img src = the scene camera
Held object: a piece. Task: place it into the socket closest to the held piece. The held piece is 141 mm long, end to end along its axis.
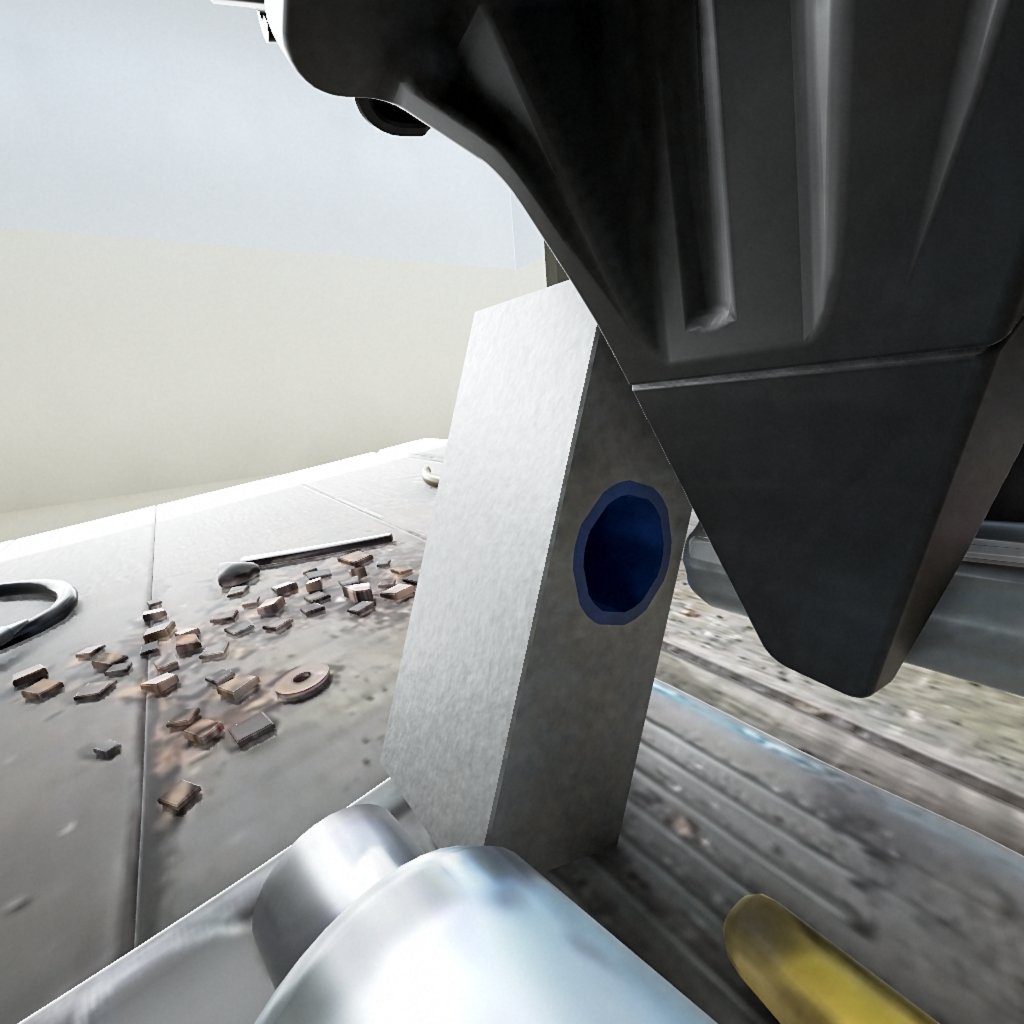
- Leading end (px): (708, 552)
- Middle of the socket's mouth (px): (626, 554)
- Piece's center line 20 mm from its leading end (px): (842, 580)
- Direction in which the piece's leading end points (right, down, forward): [-0.41, -0.08, 0.91]
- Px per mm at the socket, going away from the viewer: 3.9
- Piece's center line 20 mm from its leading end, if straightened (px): (859, 587)
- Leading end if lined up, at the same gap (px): (691, 572)

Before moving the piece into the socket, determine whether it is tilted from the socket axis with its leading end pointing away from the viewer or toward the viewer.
Away

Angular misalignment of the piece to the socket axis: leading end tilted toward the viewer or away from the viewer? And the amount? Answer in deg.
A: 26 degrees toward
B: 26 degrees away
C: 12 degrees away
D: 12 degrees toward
C

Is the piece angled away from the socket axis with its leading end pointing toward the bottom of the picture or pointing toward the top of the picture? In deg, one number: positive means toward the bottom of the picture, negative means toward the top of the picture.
1

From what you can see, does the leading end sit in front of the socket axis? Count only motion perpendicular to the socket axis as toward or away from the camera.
No
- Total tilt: 12 degrees
